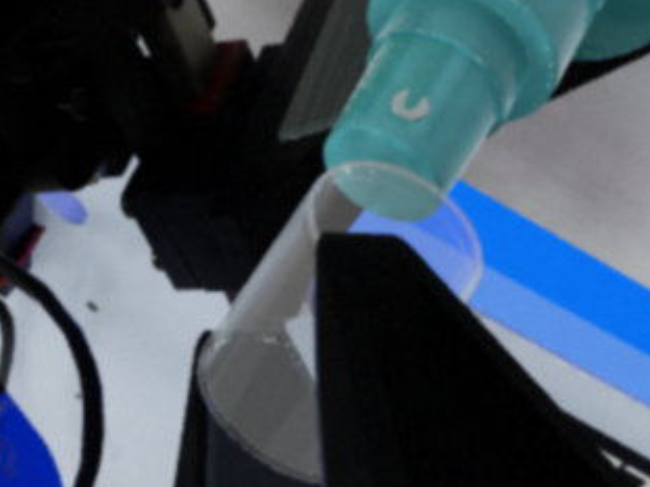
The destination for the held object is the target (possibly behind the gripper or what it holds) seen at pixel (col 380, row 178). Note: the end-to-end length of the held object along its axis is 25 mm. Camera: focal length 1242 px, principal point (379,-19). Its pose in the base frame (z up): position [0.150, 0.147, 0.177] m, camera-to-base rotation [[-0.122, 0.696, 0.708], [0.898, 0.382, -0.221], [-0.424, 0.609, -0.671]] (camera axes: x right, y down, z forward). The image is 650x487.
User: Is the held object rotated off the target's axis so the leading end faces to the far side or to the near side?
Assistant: far side
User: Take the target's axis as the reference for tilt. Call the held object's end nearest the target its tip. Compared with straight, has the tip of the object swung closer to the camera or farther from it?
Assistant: farther
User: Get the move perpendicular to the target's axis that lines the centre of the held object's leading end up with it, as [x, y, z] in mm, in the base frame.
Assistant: [-2.6, -4.0, 0.0]
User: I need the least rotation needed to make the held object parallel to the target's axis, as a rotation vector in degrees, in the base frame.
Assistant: [-1, 9, 0]
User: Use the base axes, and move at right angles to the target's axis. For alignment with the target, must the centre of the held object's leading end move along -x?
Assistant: yes
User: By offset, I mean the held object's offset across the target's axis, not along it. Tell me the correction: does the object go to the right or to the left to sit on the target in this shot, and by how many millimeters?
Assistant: To the left, 4.4 millimeters
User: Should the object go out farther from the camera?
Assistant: No
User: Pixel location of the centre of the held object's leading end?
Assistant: (393,237)
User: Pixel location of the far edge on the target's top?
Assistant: (362,210)
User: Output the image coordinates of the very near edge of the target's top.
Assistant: (399,143)
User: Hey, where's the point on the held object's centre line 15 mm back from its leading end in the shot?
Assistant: (332,335)
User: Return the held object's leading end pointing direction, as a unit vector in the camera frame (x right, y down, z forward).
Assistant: [0.41, -0.49, 0.77]
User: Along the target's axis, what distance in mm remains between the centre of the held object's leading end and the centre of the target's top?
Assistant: 4.4 mm
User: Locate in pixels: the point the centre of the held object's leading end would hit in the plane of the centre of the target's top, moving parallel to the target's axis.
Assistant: (410,207)
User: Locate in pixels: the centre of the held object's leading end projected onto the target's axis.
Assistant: (362,207)
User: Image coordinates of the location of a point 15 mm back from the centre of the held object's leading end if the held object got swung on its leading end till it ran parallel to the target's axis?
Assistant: (331,349)
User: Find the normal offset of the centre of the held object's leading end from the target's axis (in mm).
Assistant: 4.8 mm
